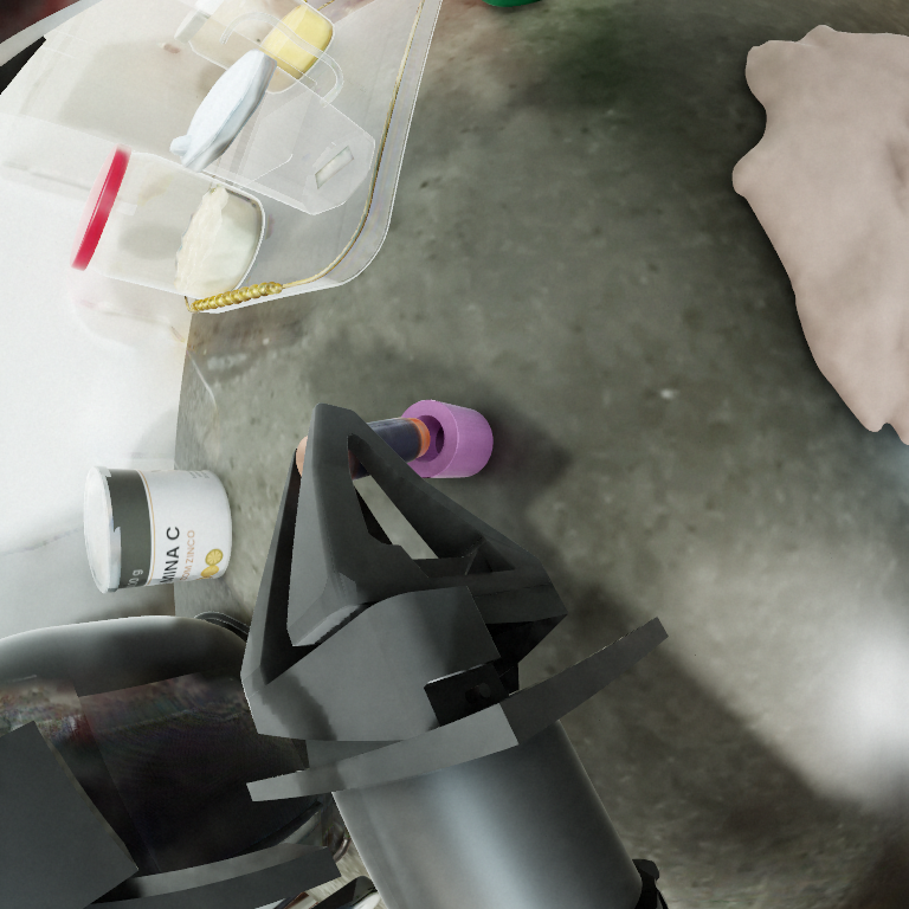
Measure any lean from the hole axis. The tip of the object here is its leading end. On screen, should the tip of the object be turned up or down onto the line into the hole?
down

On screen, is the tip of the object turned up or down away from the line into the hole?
up

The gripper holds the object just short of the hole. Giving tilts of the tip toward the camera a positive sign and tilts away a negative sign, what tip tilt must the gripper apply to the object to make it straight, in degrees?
+7°
